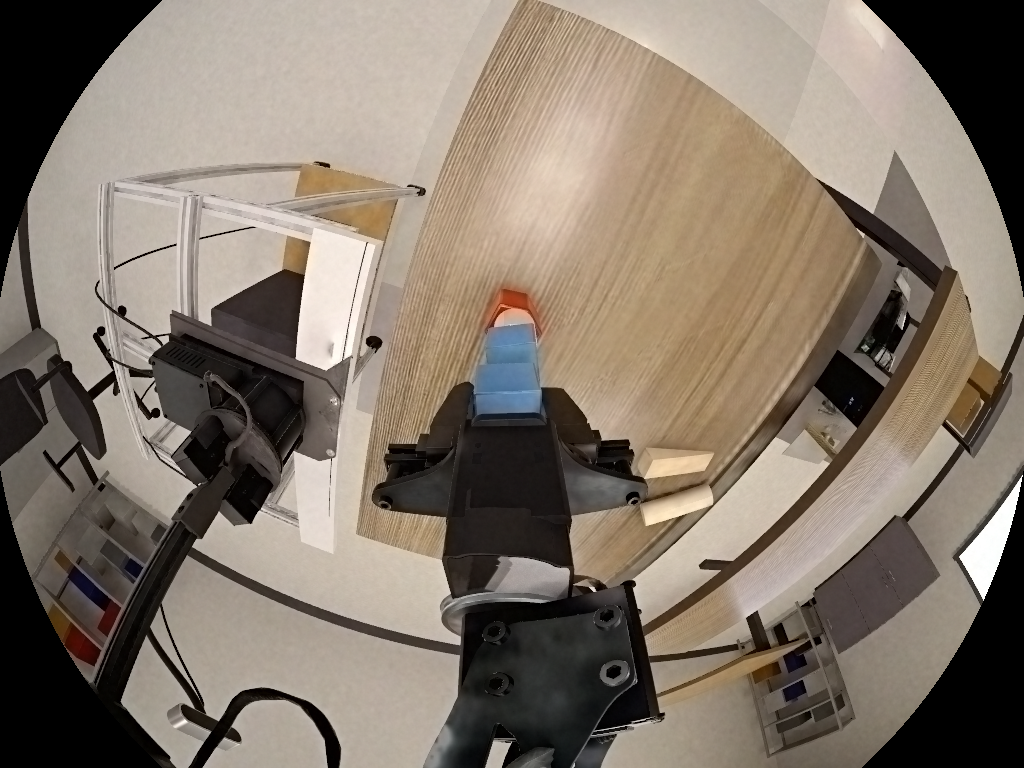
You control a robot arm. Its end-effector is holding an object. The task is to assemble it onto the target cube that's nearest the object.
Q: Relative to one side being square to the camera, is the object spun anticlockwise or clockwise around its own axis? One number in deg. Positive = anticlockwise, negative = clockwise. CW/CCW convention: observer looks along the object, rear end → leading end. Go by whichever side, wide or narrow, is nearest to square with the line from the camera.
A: -2
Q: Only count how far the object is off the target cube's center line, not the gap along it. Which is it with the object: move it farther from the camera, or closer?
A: Move it closer to the camera, 2.0 mm.
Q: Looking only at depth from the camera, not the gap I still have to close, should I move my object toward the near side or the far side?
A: Toward the near side.
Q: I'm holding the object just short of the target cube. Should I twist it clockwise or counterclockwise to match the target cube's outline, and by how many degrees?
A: Counterclockwise, 7 degrees.
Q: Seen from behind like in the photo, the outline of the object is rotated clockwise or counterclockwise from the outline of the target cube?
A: clockwise
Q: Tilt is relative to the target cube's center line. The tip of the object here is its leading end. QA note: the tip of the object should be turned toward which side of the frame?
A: Right
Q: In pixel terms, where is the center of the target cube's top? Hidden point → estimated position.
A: (513, 368)
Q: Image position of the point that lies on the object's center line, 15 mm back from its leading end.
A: (507, 404)
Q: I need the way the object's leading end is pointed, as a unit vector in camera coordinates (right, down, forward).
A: [-0.05, -0.48, 0.87]
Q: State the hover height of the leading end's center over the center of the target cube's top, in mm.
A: 18.5 mm
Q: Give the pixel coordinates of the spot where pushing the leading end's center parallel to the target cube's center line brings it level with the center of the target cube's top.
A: (507, 371)
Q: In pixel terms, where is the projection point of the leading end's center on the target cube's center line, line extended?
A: (513, 385)
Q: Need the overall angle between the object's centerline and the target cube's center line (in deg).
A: 4°
